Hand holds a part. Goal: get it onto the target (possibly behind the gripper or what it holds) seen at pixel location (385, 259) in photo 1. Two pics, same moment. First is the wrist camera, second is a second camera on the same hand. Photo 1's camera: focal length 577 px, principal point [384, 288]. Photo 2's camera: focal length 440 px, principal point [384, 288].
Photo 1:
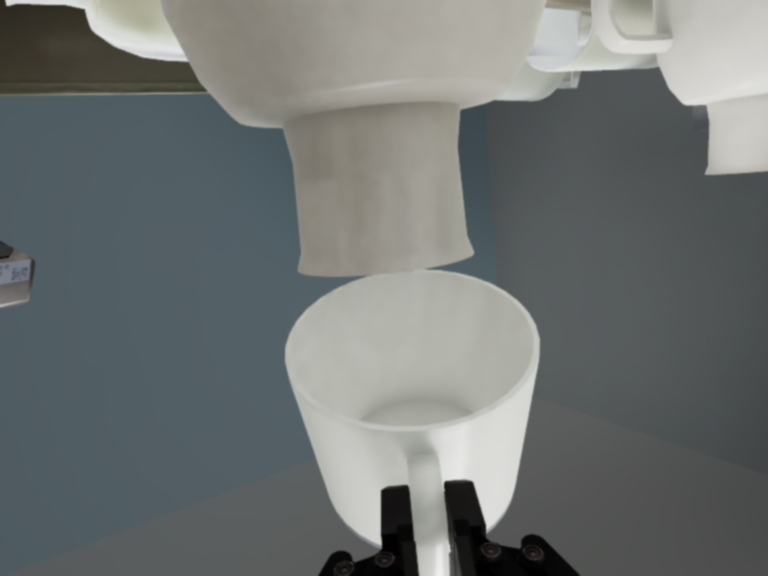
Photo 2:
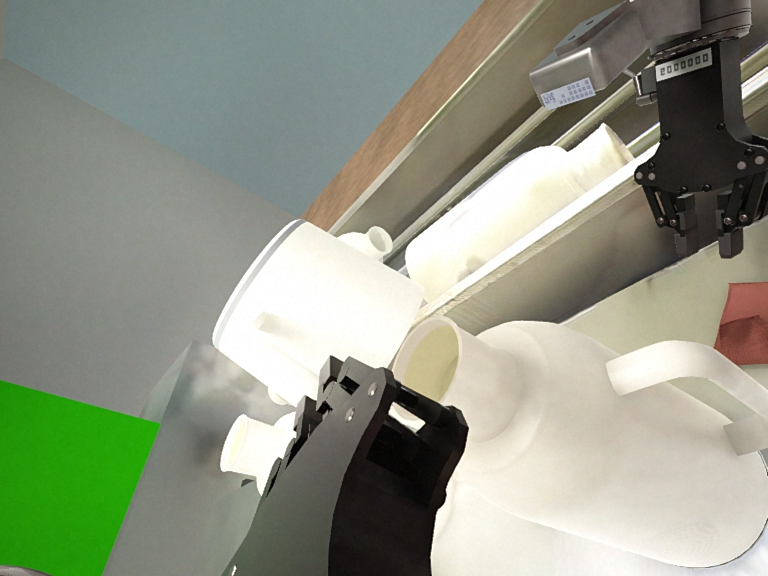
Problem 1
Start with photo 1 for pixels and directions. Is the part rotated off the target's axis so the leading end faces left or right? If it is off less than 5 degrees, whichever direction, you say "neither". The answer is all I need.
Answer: neither
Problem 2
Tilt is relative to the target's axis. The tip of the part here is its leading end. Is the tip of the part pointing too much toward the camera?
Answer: Yes
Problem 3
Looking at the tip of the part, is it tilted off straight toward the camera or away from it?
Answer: Toward
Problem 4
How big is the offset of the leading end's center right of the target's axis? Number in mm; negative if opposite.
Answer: 6.1
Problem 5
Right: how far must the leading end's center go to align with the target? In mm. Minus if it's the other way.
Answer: -6.1
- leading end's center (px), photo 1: [410, 335]
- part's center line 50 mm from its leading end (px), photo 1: [417, 431]
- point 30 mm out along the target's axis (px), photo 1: [393, 341]
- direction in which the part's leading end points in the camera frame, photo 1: [-0.08, -0.83, -0.55]
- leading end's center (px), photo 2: [376, 356]
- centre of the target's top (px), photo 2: [423, 366]
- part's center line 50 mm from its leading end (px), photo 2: [298, 306]
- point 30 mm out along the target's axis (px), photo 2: [380, 347]
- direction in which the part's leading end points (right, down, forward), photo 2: [0.83, 0.55, 0.07]
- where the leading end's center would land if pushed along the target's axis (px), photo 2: [417, 373]
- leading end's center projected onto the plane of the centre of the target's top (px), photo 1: [402, 258]
